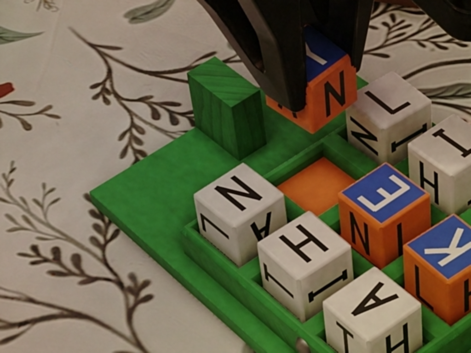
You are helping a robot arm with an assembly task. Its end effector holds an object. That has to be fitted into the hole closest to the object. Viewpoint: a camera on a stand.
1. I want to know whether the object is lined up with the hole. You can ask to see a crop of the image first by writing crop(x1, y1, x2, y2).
crop(201, 10, 471, 280)
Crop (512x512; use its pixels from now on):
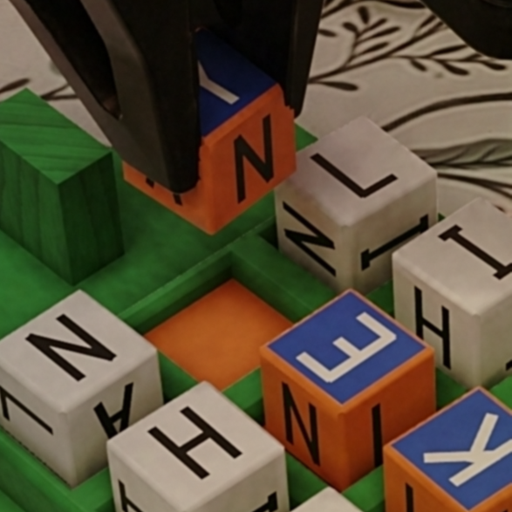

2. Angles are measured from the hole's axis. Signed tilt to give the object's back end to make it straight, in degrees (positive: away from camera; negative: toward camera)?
+2°

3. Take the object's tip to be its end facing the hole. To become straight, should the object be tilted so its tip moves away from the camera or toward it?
It should be tilted so its tip moves toward the camera.

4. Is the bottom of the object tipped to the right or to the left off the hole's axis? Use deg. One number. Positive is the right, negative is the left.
-1

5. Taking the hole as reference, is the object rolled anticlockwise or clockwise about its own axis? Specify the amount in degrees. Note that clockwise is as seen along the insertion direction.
Anticlockwise, 5°

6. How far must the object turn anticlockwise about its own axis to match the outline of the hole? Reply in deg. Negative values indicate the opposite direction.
-5
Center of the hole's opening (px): (223, 320)
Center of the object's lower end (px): (210, 176)
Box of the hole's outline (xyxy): [123, 251, 324, 393]
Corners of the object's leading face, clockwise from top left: (120, 181), (209, 115), (301, 172), (211, 240)
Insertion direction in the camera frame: [0.11, 0.71, 0.69]
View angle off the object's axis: 46°
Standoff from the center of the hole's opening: 31.8 mm
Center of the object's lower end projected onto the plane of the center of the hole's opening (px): (224, 321)
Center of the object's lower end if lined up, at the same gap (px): (209, 176)
